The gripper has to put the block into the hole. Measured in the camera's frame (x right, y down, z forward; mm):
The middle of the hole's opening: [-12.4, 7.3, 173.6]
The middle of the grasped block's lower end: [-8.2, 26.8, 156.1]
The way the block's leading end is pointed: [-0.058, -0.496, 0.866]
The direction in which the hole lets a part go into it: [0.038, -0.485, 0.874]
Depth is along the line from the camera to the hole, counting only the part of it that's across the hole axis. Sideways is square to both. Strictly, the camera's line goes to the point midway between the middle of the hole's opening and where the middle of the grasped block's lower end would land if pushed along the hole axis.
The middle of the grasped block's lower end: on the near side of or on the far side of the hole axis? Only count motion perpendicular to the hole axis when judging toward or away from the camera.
Far side

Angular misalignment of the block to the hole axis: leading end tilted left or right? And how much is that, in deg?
6° left

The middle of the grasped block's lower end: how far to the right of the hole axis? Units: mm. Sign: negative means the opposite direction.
6.5
